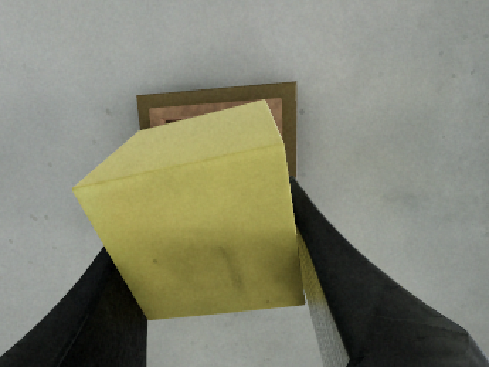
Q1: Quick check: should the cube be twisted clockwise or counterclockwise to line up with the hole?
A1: clockwise

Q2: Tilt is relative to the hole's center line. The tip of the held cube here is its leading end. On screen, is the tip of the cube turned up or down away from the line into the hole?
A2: up

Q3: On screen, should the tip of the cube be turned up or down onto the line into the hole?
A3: down
